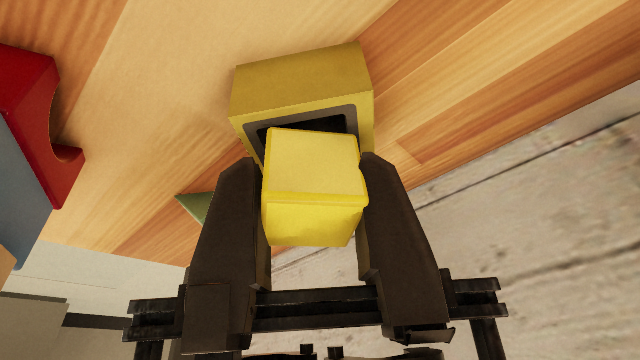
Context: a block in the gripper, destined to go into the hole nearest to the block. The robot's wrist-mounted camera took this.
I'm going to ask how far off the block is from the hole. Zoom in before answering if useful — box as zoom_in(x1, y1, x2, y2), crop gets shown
zoom_in(170, 80, 380, 290)
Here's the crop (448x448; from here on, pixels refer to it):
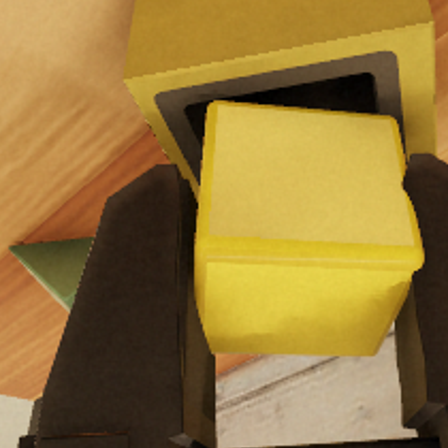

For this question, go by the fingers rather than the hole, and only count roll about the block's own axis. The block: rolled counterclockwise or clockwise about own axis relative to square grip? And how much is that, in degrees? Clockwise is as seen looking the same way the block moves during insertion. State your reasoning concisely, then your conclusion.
Across its leading end, its midline runs from (205, 159) to (377, 171)
Square in the fingers, that would run from (206, 170) to (379, 161)
So it's rolled about 10° clockwise
=> 10° clockwise

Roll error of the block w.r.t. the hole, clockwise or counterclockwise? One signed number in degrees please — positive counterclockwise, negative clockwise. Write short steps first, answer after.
Across its leading end, its midline runs from (205, 159) to (377, 171)
Matched to the hole, that would run from (210, 179) to (379, 151)
So it's rolled about 19° clockwise
=> -19

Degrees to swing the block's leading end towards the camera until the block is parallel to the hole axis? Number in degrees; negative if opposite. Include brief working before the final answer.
If it were straight, the block would be seen about 50° from end-on
It's seen about 46° from end-on
Its tail end leans 50 - 46 = 4° closer to the camera, so its leading end points farther from the camera
=> 4

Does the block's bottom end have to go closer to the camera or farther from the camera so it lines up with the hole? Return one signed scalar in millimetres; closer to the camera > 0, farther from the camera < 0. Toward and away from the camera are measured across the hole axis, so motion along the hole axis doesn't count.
0.3

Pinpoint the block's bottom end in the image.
(293, 165)

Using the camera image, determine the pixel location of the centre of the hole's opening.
(295, 150)

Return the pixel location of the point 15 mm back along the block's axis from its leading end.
(296, 234)

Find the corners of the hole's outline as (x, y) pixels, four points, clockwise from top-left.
(180, 105), (374, 70), (389, 187), (233, 212)

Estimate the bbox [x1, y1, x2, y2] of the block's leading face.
[204, 94, 397, 221]

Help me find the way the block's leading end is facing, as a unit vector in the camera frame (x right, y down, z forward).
[-0.06, -0.77, 0.63]

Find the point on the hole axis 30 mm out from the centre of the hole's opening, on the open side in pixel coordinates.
(305, 303)

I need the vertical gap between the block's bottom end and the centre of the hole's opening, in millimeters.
3.1

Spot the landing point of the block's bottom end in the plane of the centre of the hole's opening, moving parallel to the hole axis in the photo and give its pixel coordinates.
(292, 152)
